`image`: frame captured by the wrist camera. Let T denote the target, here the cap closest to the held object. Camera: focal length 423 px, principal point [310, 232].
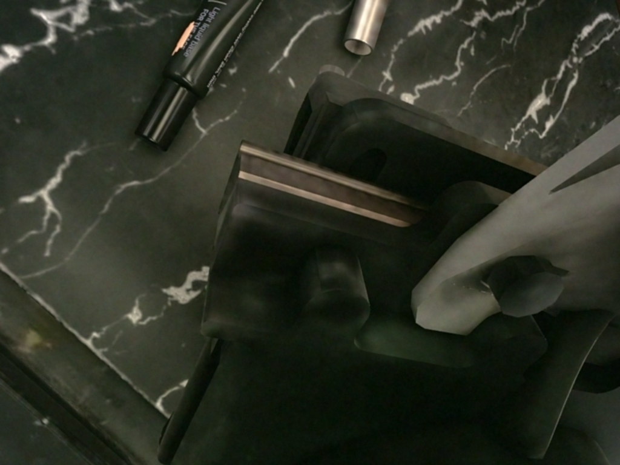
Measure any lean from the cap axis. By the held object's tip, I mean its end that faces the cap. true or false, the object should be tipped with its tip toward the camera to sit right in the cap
true

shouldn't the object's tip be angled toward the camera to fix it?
yes

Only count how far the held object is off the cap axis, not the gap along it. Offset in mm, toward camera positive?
7 mm

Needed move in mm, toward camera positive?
-7 mm

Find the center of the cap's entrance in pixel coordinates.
[357, 47]

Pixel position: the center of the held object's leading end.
[332, 71]

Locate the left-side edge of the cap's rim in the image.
[344, 43]

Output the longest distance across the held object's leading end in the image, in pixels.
25 px

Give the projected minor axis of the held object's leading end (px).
12 px

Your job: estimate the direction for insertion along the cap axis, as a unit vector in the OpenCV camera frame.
[0.29, -0.96, 0.02]

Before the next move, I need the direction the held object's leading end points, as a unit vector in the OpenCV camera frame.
[0.23, -0.96, 0.13]

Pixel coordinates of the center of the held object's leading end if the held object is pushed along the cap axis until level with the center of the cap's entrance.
[343, 34]
